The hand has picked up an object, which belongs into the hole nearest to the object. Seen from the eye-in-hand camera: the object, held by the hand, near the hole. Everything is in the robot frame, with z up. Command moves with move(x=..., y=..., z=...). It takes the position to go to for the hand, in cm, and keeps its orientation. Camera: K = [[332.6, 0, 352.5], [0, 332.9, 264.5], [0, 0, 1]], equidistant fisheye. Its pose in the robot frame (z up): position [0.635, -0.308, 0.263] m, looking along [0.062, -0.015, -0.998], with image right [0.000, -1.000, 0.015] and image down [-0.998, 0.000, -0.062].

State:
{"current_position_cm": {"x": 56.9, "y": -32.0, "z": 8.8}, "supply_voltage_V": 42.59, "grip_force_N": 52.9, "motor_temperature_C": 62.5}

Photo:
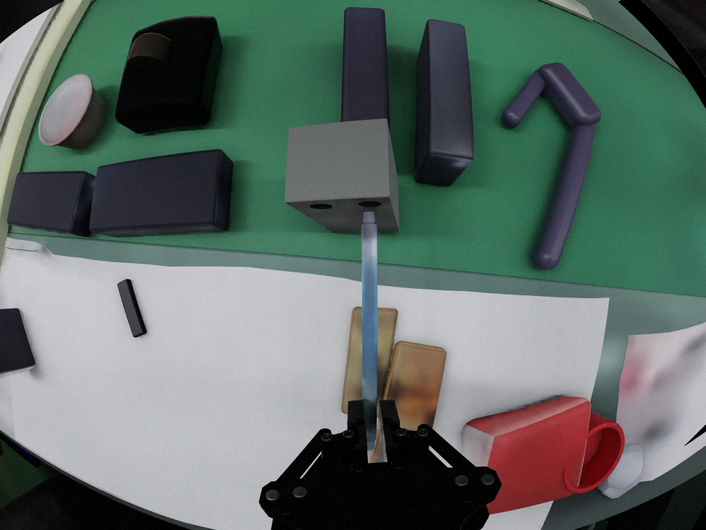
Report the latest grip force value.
52.9 N
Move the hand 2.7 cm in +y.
move(x=56.9, y=-29.3, z=8.8)
